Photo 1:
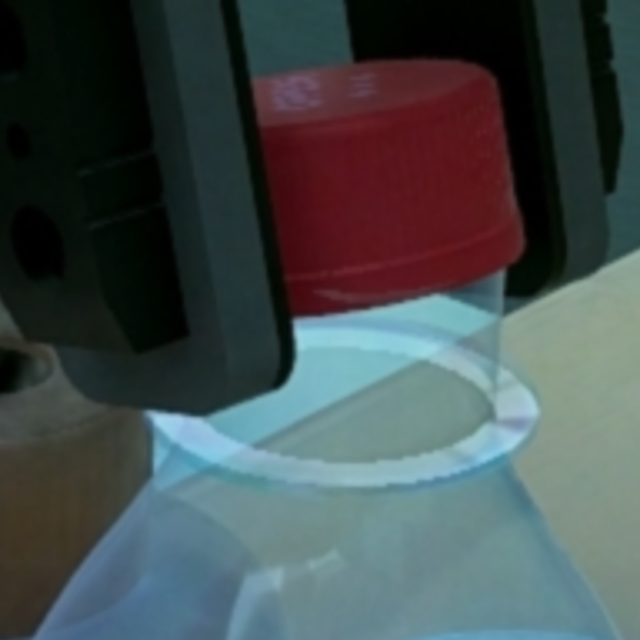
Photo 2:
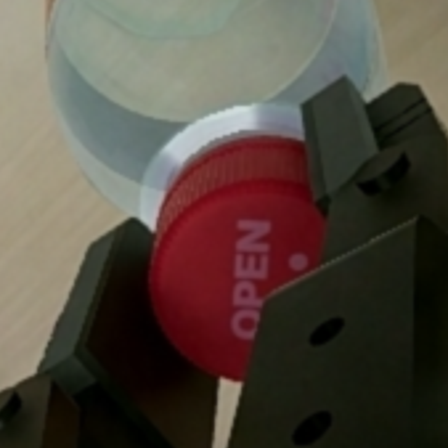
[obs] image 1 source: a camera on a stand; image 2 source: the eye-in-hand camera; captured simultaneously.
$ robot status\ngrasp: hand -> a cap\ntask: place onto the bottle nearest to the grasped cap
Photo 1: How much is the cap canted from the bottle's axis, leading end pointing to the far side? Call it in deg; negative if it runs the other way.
-11
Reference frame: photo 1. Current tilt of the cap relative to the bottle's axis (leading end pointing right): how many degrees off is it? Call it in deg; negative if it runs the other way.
11
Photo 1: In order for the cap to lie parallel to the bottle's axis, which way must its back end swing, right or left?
right
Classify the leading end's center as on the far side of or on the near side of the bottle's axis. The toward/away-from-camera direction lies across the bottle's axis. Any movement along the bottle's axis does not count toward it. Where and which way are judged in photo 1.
far side
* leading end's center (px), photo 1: [347, 272]
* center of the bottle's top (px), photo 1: [344, 393]
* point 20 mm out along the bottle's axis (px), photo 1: [355, 167]
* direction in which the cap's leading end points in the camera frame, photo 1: [0.11, 0.97, 0.20]
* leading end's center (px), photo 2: [265, 239]
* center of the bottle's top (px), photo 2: [253, 205]
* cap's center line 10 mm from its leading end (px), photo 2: [265, 273]
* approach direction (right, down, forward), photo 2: [-0.14, -0.63, 0.76]
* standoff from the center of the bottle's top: 10.1 mm
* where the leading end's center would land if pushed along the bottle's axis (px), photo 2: [253, 195]
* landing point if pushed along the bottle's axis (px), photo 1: [342, 384]
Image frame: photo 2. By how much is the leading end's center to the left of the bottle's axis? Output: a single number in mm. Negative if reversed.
-0.4
